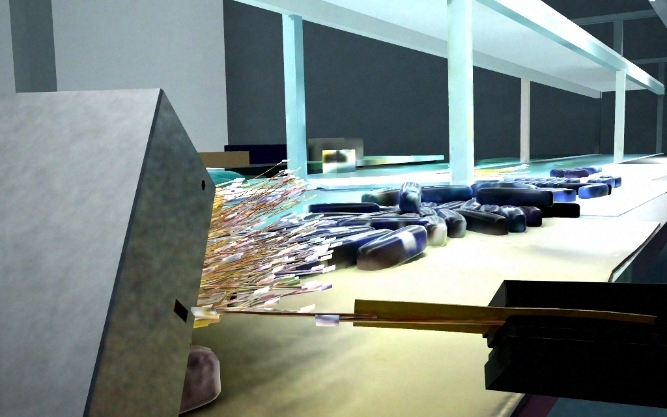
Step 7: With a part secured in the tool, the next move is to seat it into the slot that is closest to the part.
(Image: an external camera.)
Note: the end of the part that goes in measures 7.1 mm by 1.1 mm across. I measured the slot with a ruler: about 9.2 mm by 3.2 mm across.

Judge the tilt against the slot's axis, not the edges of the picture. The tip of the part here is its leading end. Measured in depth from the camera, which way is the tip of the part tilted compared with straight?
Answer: Toward the camera
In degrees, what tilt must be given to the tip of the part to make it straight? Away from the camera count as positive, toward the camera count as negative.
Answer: +5°
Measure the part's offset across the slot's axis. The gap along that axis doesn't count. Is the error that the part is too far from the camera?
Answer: Yes
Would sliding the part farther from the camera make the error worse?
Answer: Yes
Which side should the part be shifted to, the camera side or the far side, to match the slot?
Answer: The camera side, 2.0 mm.
